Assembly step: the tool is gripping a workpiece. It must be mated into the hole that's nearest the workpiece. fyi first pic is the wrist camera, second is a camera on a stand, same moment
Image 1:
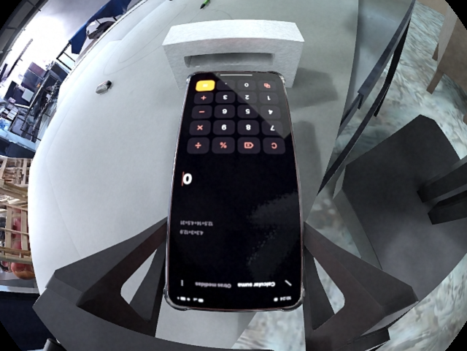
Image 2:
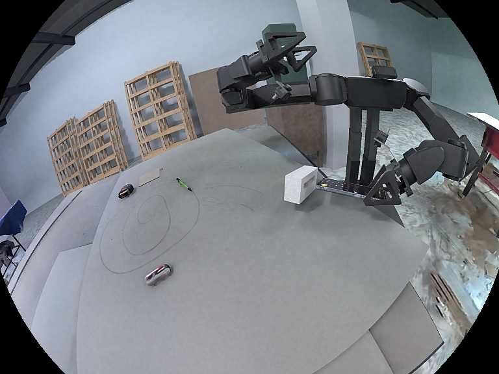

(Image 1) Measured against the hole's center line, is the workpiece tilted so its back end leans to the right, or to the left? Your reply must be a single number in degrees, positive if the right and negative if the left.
0
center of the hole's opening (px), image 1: (229, 59)
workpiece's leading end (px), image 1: (235, 73)
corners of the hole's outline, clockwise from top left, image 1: (183, 56), (276, 53), (274, 65), (186, 68)
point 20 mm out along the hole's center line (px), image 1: (229, 72)
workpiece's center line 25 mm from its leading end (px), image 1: (235, 94)
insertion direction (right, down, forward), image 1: [0.00, -0.94, 0.33]
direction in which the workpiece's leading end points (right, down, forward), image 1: [0.01, -0.95, 0.33]
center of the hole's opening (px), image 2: (309, 182)
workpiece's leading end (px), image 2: (319, 182)
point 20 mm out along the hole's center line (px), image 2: (317, 183)
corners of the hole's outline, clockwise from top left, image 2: (303, 183), (314, 175), (314, 180), (303, 189)
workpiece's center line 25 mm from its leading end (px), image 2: (329, 184)
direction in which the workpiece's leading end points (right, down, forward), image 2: [-0.79, -0.20, 0.57]
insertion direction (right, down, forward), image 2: [-0.80, -0.20, 0.57]
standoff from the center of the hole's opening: 23 mm
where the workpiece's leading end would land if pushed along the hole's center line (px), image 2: (310, 180)
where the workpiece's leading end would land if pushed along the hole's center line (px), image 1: (235, 57)
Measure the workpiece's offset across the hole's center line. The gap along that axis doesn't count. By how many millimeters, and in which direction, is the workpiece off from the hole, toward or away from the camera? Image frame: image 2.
5 mm away from the camera
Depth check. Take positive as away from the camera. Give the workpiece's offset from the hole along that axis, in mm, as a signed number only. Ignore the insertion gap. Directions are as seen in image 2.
+5
